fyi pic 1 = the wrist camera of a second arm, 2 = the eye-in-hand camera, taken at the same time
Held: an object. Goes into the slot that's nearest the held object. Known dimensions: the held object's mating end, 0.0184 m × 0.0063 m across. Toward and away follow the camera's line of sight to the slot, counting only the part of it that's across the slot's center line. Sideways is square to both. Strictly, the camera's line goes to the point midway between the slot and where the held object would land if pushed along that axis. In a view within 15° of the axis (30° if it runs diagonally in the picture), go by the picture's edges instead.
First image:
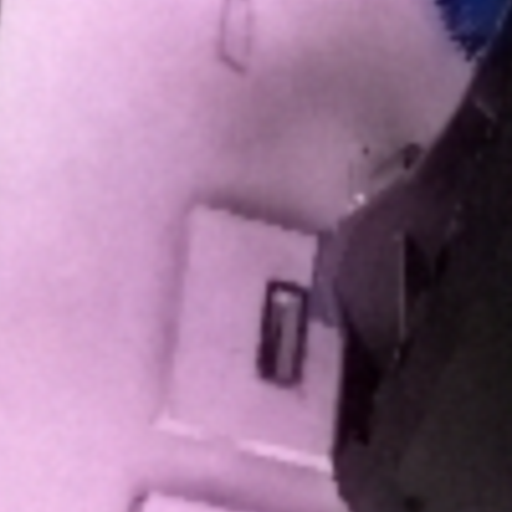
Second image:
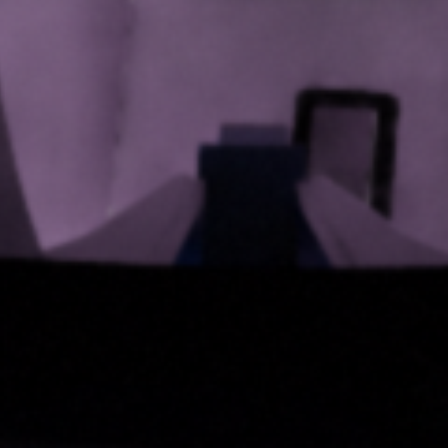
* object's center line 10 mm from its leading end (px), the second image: [251, 250]
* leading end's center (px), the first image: [325, 278]
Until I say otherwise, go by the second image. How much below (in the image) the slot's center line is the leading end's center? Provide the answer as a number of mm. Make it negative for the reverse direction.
-1
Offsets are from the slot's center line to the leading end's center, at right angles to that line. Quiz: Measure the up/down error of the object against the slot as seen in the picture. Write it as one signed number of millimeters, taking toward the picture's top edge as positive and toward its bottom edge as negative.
+1 mm
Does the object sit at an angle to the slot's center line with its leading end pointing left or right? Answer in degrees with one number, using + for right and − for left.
0
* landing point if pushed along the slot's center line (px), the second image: [256, 183]
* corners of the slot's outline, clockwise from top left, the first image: [274, 287], [302, 295], [292, 380], [263, 372]
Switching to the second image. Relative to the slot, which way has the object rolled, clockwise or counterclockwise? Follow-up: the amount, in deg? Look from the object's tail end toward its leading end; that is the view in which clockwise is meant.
counterclockwise, 4 deg
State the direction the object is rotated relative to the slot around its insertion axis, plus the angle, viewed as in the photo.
counterclockwise, 4°
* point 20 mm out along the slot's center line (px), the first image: [326, 309]
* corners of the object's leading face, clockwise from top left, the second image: [220, 123], [289, 125], [286, 303], [218, 301]
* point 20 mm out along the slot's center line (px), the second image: [345, 206]
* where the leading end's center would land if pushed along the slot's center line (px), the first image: [247, 324]
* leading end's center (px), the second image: [253, 215]
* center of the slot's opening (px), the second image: [338, 189]
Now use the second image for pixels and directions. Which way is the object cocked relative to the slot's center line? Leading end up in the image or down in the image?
up
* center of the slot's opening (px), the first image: [283, 333]
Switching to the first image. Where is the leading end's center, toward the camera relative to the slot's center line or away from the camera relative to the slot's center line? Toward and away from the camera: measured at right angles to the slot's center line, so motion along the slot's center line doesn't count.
toward
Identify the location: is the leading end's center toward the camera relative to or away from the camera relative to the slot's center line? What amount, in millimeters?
toward, 7 mm
